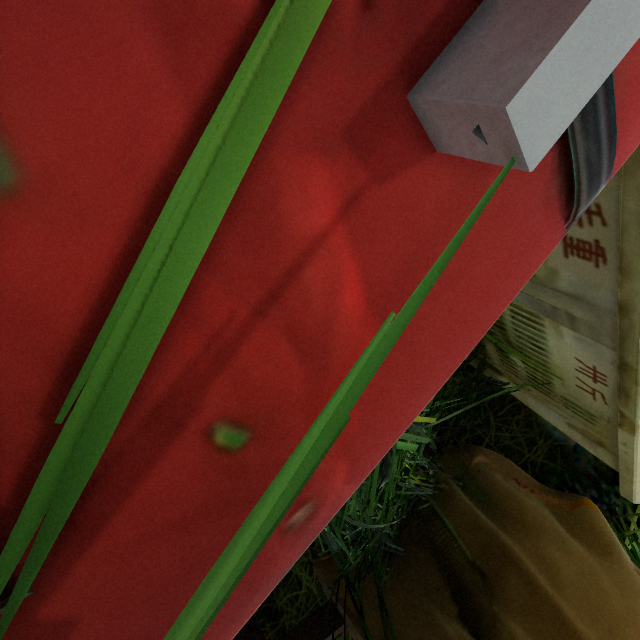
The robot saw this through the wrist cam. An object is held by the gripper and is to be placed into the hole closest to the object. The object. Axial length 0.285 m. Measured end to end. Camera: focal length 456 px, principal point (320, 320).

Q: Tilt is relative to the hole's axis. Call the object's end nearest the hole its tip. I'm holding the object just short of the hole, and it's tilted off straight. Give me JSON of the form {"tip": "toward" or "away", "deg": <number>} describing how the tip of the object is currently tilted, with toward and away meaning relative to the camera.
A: {"tip": "away", "deg": 3}
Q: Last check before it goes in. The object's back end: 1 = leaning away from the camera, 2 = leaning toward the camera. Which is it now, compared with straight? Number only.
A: 2
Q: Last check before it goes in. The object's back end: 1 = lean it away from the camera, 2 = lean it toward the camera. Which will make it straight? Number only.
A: 1
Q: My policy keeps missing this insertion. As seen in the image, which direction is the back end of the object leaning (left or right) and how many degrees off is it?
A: Right, 3 degrees
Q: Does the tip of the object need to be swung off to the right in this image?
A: Yes.
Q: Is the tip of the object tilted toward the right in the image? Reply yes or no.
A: no
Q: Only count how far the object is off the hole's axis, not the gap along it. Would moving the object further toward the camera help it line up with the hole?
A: No
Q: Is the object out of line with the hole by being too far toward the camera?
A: Yes
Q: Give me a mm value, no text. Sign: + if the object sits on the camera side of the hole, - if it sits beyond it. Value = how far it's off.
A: 1
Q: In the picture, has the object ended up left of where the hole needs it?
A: No
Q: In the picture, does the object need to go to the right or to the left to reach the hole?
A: It needs to go to the left.
